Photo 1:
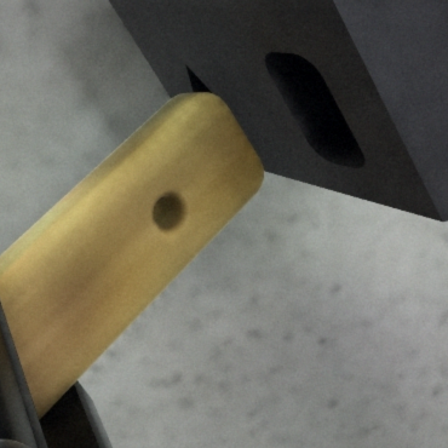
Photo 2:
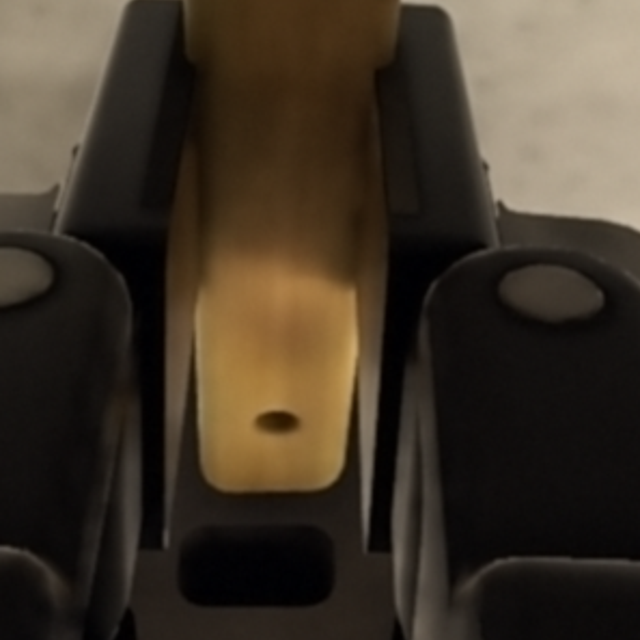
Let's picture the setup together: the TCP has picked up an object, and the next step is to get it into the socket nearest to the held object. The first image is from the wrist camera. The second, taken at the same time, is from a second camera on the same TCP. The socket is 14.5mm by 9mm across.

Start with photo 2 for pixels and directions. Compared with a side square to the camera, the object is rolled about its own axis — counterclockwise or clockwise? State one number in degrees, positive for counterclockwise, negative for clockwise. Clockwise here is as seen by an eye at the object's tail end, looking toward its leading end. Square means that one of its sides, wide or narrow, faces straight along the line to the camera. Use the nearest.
4
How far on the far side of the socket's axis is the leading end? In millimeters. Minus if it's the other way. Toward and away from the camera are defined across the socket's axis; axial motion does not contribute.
7
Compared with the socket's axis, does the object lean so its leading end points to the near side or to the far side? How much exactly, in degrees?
Far side, 7 degrees
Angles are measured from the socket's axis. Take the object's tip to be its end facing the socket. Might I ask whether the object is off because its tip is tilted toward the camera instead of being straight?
No
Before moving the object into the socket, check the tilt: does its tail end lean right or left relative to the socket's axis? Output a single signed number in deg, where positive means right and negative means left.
1
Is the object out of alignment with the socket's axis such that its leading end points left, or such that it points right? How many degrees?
Left, 1 degree
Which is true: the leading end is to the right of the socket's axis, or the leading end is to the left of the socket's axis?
Right
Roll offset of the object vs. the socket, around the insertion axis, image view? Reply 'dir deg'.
ccw 2
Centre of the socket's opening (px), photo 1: (314, 111)
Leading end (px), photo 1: (230, 130)
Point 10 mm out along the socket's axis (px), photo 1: (244, 174)
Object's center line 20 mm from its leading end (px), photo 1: (101, 256)
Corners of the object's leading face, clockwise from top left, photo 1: (182, 85), (223, 82), (279, 175), (237, 172)
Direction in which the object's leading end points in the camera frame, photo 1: [0.68, -0.67, 0.30]
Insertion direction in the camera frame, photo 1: [0.73, -0.65, 0.18]
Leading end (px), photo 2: (271, 464)
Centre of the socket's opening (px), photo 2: (256, 564)
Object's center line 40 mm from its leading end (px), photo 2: (284, 177)
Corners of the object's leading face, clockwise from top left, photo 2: (206, 431), (334, 429), (338, 497), (205, 500)
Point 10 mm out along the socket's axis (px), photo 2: (257, 497)
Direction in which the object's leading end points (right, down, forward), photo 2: [-0.06, 0.66, 0.75]
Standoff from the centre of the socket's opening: 6 mm
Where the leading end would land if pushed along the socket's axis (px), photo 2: (270, 503)
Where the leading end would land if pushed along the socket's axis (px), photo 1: (269, 95)
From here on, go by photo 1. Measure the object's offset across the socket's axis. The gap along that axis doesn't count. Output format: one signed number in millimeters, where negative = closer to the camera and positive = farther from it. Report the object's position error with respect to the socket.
6
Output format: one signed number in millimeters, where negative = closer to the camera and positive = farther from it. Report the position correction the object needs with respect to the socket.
-6
